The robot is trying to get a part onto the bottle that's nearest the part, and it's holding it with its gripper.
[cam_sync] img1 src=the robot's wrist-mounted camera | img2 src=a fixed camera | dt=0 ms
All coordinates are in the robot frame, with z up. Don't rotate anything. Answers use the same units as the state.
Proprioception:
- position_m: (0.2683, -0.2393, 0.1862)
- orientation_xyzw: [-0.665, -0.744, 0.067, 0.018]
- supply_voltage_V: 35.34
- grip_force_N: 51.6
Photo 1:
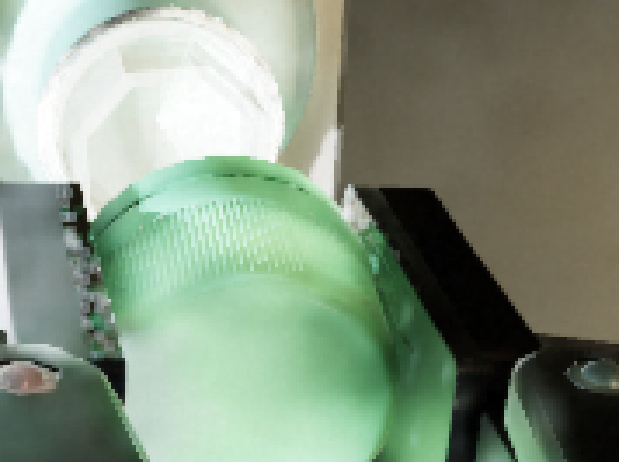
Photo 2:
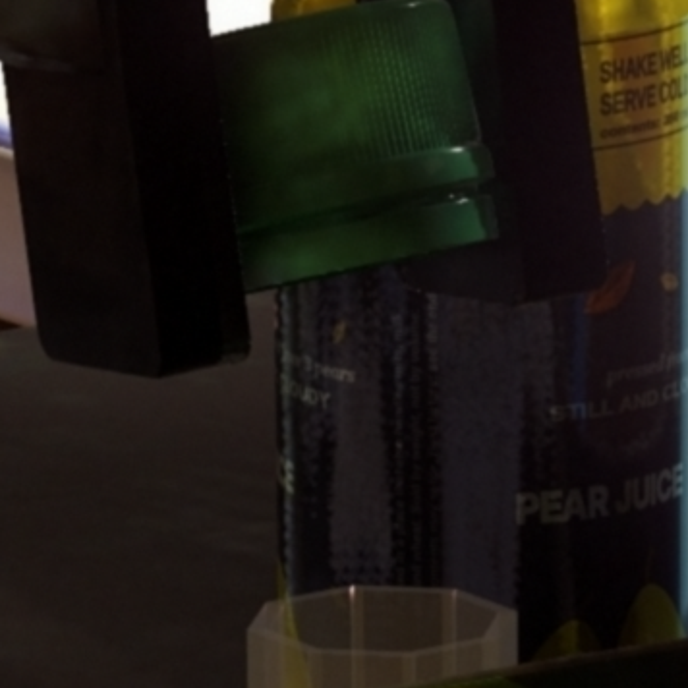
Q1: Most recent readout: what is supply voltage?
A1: 35.34 V
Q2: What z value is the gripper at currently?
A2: 0.1862
